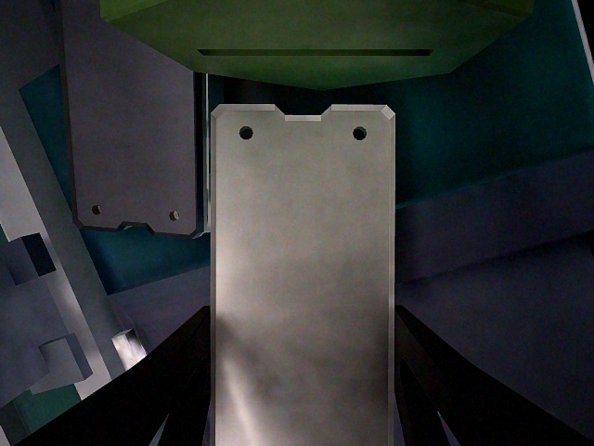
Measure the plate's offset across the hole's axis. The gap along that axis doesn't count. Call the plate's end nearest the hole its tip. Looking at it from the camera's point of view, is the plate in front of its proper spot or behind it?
behind

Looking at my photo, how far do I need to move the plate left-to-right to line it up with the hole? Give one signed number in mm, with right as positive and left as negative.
+2 mm

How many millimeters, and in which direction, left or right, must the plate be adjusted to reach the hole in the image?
2 mm, right

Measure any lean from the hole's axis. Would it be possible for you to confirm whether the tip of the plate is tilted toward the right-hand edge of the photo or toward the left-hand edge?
It is tilted toward the left-hand edge.

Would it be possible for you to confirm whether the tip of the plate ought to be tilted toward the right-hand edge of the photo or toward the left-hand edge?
It ought to be tilted toward the right-hand edge.

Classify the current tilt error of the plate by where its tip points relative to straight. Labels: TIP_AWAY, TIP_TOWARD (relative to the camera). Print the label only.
TIP_AWAY
